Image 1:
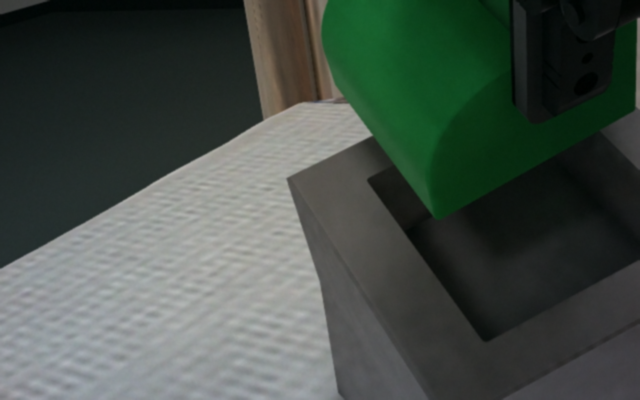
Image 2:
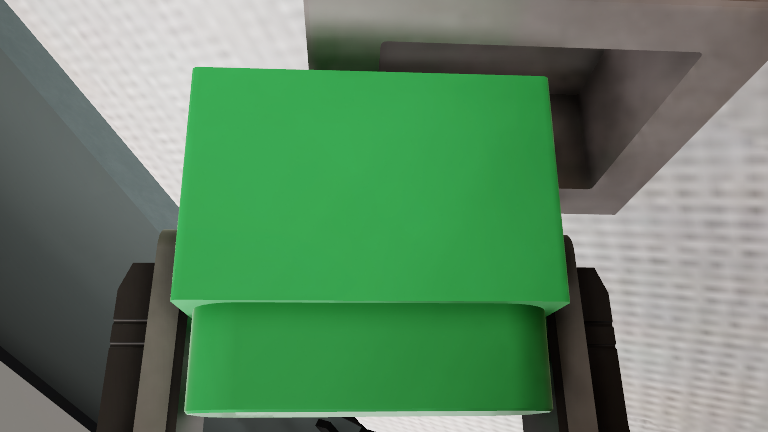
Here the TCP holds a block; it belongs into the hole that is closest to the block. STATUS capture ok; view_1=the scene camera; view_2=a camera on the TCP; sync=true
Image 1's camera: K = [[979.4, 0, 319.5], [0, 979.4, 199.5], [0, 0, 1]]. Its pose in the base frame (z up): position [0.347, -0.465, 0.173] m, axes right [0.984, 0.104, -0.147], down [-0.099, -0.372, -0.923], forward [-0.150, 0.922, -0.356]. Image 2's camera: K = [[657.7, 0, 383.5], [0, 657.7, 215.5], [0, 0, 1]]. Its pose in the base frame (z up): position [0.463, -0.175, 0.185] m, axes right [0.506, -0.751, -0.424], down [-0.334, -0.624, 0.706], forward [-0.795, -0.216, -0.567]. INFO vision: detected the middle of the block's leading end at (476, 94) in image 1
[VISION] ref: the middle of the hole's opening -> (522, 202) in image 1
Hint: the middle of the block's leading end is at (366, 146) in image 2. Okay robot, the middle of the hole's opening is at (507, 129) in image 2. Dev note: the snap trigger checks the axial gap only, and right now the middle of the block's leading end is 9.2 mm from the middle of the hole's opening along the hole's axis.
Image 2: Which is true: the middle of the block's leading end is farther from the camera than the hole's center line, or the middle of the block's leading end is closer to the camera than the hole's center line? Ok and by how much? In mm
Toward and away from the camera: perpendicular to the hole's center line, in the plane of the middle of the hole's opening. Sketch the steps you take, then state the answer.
Image 2: leading end at (366, 146), hole at (507, 129)
Image 1: leading end at (476, 94), hole at (522, 202)
Let g be the gap along the axis, d the offset away from image 2's camera, and s the offset to the right in image 2
s ≈ -31.8 mm
In image 2 it looks 0.3 mm out along the axis: 0.87 g + 0.49 d + 0.06 s = 0.3
In image 1 it looks 30.8 mm out along the axis: 0.62 g - 0.51 d - 0.6 s = 30.8
Solving: g = 9.2 mm, d = -11.8 mm
So: 11.8 mm closer

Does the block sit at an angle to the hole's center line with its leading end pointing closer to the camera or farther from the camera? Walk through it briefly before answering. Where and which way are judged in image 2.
Leading end at (366, 146)
50 mm back along its center line: (366, 383)
If it were straight, that would be at (364, 381)
The difference has a component of 3.7 px farther from the camera
At about 1.03 px/mm, that's 3.7 / 1.03 = 3.6 mm
Its back end leans asin(3.6 / 50) = 4° that way, so its leading end points closer to the camera
So: Closer
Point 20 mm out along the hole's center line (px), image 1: (520, 153)
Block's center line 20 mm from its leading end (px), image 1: (467, 45)
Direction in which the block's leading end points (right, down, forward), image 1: [0.24, 0.58, 0.78]
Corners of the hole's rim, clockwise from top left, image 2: (381, 41), (704, 52), (591, 189), (368, 184)
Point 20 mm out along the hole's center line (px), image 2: (513, 207)
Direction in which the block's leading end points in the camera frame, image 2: [-0.01, -0.95, 0.32]
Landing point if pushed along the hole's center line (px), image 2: (366, 110)
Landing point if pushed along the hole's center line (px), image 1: (478, 117)
